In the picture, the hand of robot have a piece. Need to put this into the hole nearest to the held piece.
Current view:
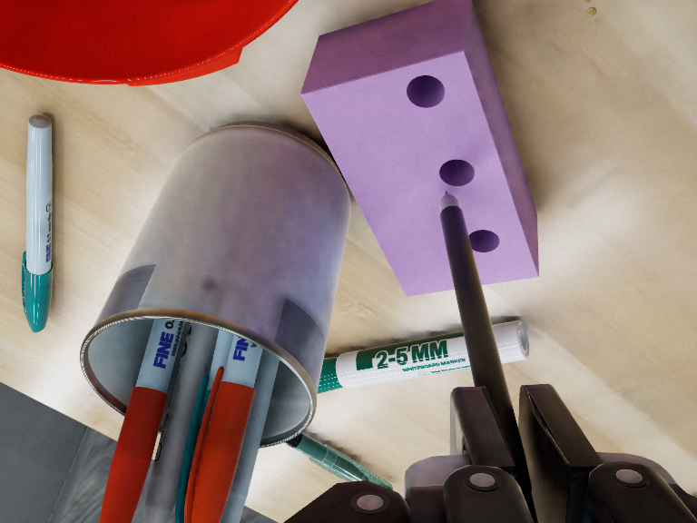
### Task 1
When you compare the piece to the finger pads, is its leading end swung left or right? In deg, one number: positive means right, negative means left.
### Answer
0
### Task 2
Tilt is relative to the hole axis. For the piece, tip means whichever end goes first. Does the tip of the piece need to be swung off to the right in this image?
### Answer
Yes.
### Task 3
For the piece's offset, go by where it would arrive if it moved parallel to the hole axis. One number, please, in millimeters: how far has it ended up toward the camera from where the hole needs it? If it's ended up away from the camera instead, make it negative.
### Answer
-7.6 mm
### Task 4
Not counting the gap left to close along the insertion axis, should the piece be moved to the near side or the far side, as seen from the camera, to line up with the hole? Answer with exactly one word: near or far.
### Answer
near
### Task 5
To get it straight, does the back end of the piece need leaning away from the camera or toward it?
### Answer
Away from the camera
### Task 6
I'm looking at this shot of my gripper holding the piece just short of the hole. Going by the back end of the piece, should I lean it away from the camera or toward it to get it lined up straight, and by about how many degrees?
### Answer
Away from the camera, 13°
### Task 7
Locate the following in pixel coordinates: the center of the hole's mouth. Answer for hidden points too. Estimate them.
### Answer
(456, 173)
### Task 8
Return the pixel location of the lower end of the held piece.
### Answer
(445, 191)
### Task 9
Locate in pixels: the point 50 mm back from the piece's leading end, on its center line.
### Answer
(467, 283)
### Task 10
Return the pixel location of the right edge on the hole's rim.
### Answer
(474, 174)
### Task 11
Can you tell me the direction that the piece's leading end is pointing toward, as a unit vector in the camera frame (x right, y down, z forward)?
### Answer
[-0.01, -0.57, 0.82]
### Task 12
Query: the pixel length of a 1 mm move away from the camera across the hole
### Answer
2.4
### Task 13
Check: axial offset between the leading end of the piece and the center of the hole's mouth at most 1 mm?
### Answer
Yes
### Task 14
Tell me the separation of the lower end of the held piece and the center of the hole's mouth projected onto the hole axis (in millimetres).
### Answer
0.7 mm
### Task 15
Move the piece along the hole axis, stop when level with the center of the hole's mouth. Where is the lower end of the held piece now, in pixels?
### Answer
(446, 190)
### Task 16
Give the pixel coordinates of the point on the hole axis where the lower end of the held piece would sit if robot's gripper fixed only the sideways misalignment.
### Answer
(456, 174)
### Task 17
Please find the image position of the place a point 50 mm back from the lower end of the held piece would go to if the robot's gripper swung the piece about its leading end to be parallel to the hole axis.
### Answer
(435, 311)
